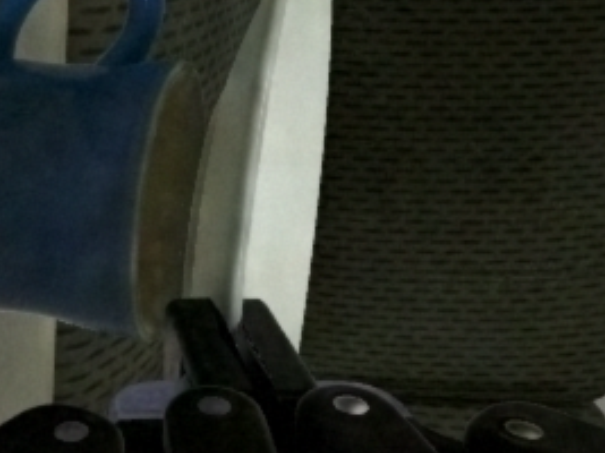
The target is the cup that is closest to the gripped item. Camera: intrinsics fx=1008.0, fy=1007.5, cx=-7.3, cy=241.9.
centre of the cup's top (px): [174, 203]
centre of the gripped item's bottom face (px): [215, 239]
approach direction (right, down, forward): [-0.92, -0.12, 0.37]
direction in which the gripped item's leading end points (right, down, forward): [-0.92, -0.11, 0.37]
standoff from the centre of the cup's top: 9.0 mm
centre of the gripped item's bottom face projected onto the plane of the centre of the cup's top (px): [175, 234]

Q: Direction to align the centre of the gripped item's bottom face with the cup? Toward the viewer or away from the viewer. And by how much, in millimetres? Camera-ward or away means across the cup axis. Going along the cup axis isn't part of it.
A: Unclear from this view: probably between 8.0 mm toward and 3.0 mm away. I'd look again from closer, or from another side.

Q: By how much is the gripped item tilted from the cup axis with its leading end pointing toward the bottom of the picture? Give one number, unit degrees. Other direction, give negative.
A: 0
